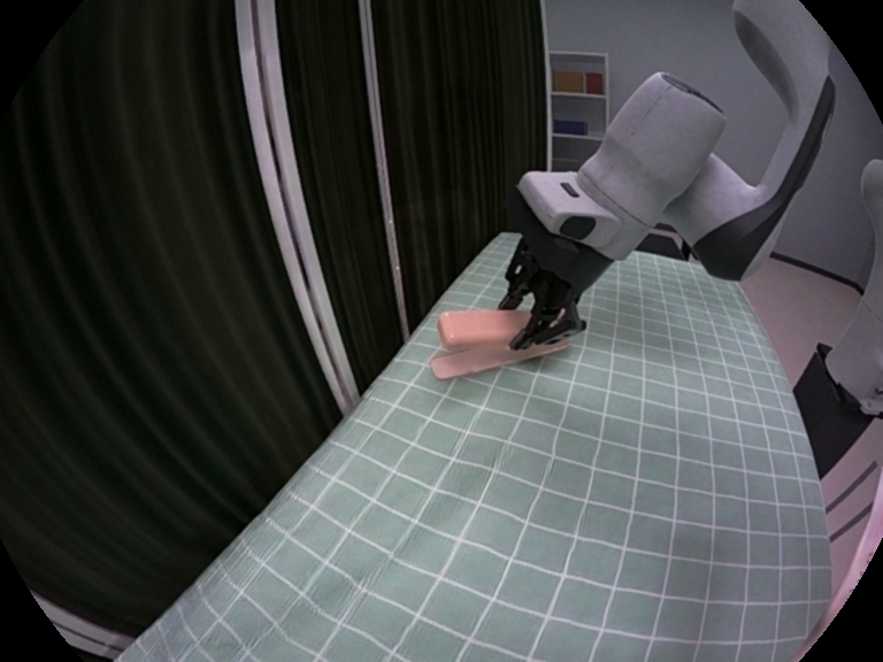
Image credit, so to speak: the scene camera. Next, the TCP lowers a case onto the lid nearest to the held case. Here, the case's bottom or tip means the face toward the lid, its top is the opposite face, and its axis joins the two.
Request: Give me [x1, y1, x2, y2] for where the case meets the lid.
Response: [410, 230, 670, 490]
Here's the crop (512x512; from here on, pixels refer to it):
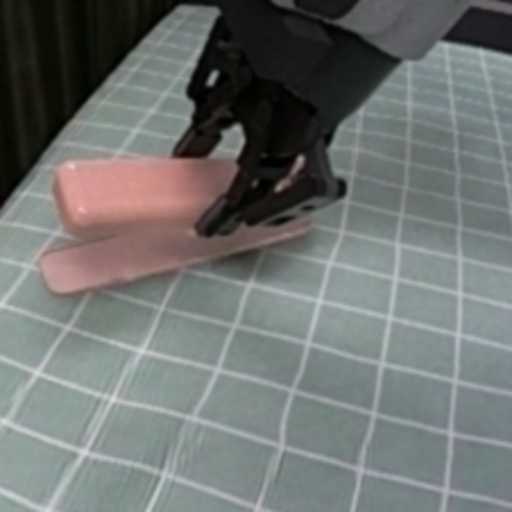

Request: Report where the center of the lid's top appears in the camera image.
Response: (180,238)

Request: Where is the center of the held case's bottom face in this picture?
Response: (194,200)

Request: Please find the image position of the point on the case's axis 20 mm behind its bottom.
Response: (207,182)

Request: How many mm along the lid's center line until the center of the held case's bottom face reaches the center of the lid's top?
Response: 34.9 mm

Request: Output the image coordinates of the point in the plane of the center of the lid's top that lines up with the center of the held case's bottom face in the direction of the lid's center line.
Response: (192,241)

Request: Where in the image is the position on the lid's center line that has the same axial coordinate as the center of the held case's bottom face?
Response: (181,197)

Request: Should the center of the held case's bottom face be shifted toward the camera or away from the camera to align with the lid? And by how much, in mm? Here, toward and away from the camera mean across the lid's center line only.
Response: Can't tell exactly from this view: somewhere between 5.0 mm toward and 5.0 mm away. I'd look again from closer, or from another side.

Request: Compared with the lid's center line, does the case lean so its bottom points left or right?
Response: left

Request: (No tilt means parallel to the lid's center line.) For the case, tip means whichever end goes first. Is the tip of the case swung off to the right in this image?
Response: No.

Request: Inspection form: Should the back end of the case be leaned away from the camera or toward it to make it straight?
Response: The back end should be leaned 14.2° away from the camera.

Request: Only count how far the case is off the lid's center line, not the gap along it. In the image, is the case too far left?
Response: No

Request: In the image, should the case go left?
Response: Yes
